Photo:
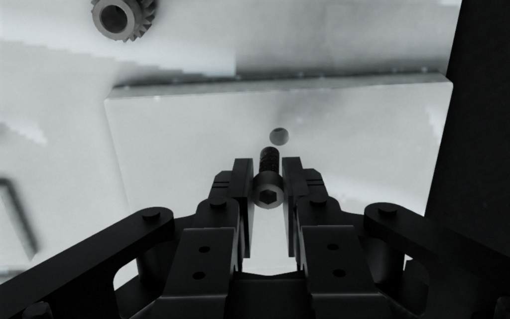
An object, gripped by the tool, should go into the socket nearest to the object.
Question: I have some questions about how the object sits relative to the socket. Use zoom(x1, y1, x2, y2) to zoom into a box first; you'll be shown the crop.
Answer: zoom(220, 100, 320, 200)
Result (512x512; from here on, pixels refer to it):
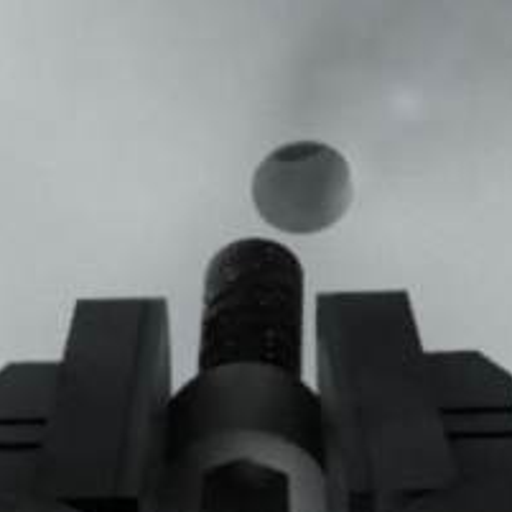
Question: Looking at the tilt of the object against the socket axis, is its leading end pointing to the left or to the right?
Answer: Right
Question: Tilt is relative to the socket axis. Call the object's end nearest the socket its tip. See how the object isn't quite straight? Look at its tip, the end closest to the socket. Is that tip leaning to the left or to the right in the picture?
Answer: Right
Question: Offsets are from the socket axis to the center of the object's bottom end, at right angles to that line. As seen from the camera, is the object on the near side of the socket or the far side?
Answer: far
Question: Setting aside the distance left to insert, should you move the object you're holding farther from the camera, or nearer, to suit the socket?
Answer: Nearer
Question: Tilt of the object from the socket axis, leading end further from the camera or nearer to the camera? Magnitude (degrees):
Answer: 4° nearer
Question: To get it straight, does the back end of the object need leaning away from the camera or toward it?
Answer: Toward the camera
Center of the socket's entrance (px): (304, 188)
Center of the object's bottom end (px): (254, 274)
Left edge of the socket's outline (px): (253, 196)
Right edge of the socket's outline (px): (354, 180)
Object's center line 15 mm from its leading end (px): (249, 385)
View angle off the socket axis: 28°
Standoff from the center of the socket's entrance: 11.8 mm
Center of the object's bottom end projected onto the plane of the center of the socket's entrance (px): (245, 207)
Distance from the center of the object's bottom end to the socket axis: 5.5 mm
